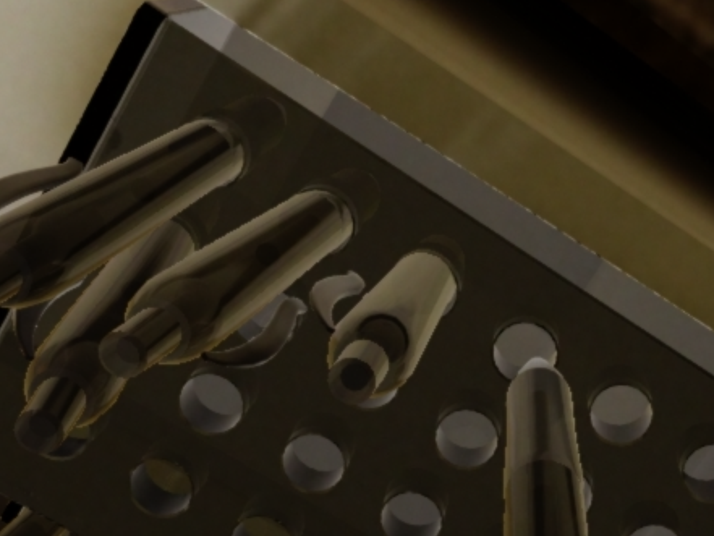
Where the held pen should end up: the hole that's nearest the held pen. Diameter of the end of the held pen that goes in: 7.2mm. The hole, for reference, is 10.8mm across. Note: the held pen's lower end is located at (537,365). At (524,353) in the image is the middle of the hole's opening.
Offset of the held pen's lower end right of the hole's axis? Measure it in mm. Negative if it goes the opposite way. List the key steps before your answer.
Leading end at (537,365), hole at (524,353)
Gap along the axis ≈ 2.0 mm
Pushed straight in, it lands at (537,362)
Its miss has a component of 12.8 px right
Scale that way ≈ 5.72 px/mm
Offset = 12.8 / 5.72 = 2.2 mm
Final answer: 2.2
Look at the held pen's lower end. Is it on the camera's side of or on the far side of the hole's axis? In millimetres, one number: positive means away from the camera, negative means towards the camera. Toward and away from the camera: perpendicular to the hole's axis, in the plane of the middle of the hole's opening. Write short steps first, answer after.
Leading end at (537,365), hole at (524,353)
Gap along the axis ≈ 2.0 mm
Pushed straight in, it lands at (537,362)
Its miss has a component of 8.1 px away from the camera
Scale that way ≈ 5.49 px/mm
Offset = 8.1 / 5.49 = 1.5 mm
Final answer: 1.5
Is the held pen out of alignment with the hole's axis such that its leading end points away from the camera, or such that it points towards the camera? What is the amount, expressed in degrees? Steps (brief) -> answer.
If it were straight, the held pen would be seen about 17° from end-on
It's seen about 19° from end-on
Its rear end leans 19 - 17 = 2° away from the camera, so its leading end points towards the camera
Final answer: towards, 2 degrees
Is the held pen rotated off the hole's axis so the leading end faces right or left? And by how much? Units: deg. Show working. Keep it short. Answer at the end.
Leading end at (537,365)
50 mm back along its center line: (543,481)
If it were straight, that would be at (535,473)
The difference has a component of 7.6 px right
At about 7.27 px/mm, that's 7.6 / 7.27 = 1.0 mm
Its rear end leans asin(1.0 / 50) = 1° that way, so its leading end points left
Final answer: left, 1 degree
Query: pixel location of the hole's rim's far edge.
(524,383)
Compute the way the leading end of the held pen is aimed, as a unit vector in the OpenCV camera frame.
[-0.06, -0.39, 0.92]
